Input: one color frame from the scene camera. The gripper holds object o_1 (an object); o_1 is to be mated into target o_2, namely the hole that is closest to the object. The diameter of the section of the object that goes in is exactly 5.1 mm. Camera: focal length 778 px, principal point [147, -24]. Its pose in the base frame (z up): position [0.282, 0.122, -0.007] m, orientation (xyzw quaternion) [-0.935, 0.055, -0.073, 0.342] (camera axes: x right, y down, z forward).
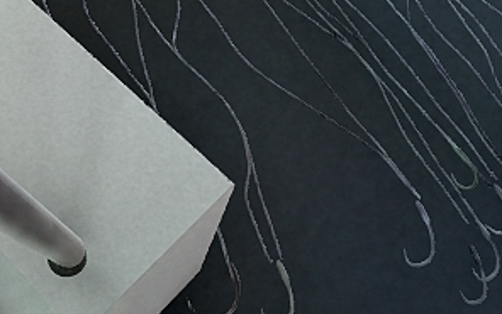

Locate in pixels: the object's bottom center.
[69, 251]
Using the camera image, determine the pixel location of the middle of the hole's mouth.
[67, 257]
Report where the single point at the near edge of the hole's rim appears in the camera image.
[65, 277]
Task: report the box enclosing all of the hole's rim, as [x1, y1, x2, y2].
[47, 237, 86, 277]
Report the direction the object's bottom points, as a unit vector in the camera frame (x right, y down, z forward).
[0.05, 0.42, 0.91]
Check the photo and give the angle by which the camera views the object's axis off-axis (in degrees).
10°
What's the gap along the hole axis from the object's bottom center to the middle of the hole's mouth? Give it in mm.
2.0 mm
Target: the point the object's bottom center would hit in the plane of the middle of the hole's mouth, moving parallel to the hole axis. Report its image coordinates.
[69, 255]
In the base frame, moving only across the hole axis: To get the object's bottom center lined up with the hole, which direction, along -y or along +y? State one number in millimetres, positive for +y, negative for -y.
-0.2
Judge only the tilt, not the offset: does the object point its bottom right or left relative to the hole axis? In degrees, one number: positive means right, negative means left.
8
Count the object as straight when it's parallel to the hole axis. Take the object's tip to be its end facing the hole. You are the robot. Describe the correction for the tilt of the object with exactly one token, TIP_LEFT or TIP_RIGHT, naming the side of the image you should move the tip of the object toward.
TIP_LEFT
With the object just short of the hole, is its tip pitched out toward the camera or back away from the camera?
Back away from the camera
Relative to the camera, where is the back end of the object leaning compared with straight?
Toward the camera
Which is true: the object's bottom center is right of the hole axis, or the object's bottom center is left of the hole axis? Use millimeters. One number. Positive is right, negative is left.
0.3
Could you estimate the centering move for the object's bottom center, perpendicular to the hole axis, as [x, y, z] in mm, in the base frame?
[-0.4, -0.2, 0.0]
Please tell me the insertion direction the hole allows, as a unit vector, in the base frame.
[0.00, 0.00, -1.00]
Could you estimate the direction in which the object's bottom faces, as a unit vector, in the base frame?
[0.19, 0.25, -0.95]
